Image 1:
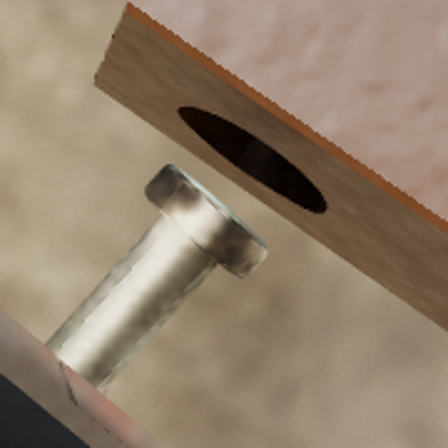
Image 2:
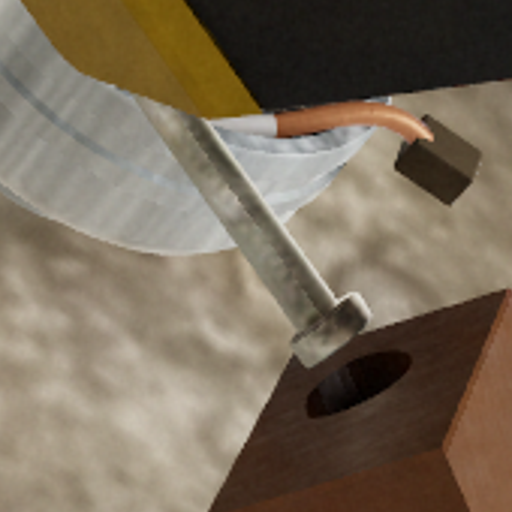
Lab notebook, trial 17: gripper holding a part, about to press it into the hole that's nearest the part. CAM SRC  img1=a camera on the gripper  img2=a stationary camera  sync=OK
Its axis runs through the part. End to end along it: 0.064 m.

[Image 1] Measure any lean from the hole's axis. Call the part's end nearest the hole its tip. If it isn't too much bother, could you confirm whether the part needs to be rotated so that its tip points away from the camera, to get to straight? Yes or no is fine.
Yes
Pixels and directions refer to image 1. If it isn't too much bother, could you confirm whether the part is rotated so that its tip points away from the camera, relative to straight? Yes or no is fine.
No
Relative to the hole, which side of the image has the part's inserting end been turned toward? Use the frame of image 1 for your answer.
Right
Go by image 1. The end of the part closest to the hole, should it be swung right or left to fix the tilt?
It should be swung left.
